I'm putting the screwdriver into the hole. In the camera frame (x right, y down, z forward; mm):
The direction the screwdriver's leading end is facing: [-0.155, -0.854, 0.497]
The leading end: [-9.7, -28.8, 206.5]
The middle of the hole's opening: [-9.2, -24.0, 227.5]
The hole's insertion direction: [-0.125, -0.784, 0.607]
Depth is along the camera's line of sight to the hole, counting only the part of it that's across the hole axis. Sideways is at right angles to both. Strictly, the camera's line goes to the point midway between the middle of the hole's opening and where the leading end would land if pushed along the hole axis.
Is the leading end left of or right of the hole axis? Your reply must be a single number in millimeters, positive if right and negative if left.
-0.4
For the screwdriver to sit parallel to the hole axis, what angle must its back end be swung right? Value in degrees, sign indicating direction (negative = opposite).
-1.3
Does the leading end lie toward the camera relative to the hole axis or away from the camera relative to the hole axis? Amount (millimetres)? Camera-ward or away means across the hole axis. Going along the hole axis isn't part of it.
toward, 19.6 mm
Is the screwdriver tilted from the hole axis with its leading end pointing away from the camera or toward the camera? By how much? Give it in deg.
toward, 7.5 deg
